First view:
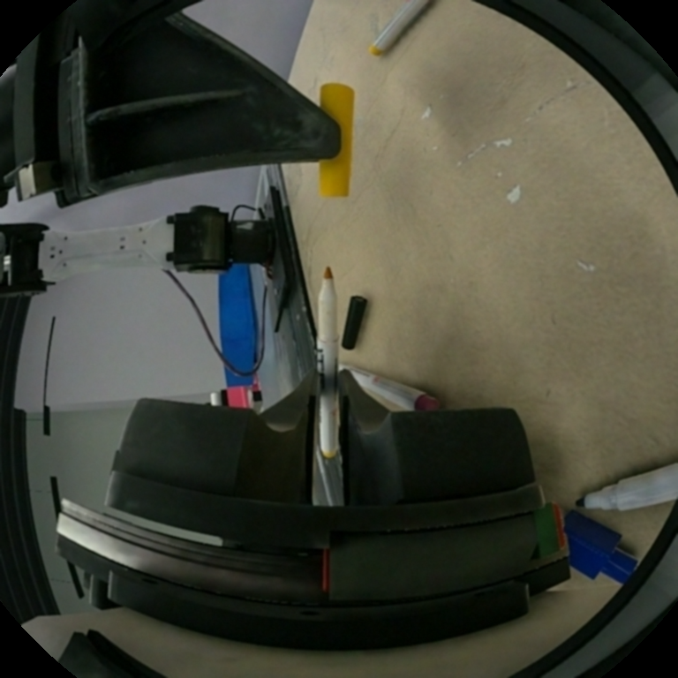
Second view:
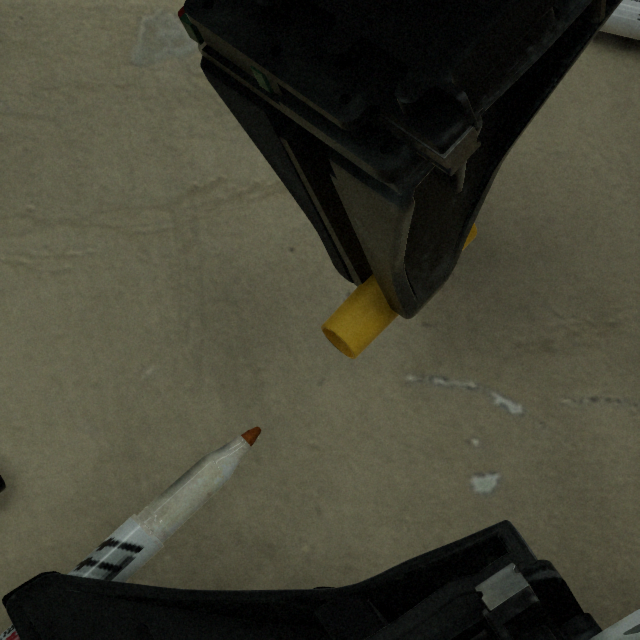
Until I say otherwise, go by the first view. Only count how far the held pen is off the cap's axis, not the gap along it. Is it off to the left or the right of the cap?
left
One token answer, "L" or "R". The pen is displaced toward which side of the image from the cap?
L
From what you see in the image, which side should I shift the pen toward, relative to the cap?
The right
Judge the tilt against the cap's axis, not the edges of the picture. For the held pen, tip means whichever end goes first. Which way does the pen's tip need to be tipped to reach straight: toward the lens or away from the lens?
Away from the lens, by 5°.
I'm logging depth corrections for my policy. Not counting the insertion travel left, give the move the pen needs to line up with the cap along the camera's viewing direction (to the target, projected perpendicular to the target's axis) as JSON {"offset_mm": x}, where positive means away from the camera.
{"offset_mm": 2.1}
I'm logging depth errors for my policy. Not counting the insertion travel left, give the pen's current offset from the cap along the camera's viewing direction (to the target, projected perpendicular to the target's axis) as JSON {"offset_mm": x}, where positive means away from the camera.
{"offset_mm": -2.1}
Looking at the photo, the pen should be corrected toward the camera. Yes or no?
No
